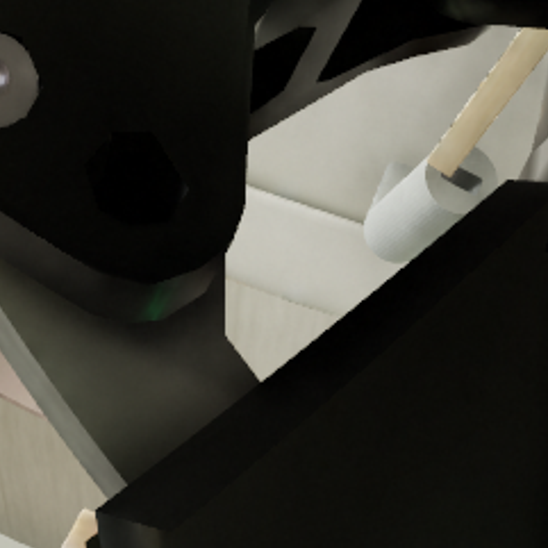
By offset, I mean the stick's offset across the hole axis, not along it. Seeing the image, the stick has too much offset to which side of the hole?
The left

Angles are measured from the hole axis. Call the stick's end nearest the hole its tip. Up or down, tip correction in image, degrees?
Up 12°

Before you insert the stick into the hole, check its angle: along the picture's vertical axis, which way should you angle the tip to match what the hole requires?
Up

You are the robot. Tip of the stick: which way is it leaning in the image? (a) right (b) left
b

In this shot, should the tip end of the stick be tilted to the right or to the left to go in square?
It should be tilted to the right.
